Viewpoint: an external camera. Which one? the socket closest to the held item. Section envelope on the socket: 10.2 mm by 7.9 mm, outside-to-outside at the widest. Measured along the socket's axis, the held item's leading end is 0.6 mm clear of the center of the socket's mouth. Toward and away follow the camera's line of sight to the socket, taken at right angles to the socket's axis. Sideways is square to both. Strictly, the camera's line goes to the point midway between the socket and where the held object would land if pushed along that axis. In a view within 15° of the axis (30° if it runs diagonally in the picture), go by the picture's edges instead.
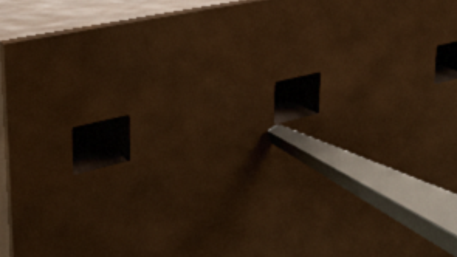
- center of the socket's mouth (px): [297, 98]
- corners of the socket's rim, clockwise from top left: [275, 82], [320, 71], [318, 113], [273, 124]
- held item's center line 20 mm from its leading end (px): [350, 170]
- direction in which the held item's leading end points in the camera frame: [-0.58, -0.23, 0.78]
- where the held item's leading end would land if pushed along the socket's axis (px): [270, 131]

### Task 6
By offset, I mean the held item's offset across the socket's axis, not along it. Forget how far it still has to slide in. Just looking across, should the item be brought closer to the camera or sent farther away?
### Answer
farther away

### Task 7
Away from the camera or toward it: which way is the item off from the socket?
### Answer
toward

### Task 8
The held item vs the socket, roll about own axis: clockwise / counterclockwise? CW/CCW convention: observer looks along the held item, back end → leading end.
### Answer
counterclockwise
